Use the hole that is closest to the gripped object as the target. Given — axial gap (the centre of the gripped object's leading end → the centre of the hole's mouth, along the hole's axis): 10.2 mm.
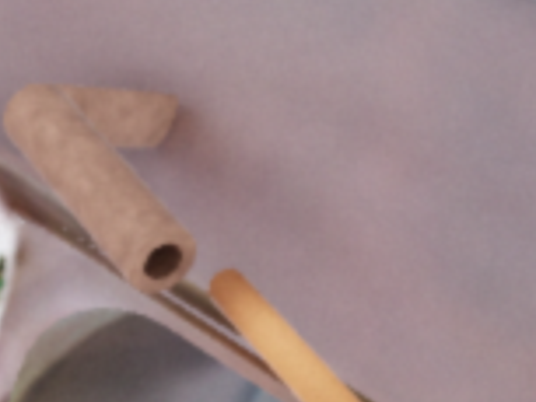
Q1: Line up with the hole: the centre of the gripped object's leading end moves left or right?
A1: left
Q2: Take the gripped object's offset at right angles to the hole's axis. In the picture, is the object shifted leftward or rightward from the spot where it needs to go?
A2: It's shifted rightward.
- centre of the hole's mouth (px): [163, 261]
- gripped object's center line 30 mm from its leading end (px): [322, 393]
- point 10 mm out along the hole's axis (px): [193, 296]
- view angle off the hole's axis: 50°
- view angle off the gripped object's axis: 53°
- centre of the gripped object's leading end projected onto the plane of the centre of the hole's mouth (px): [190, 246]
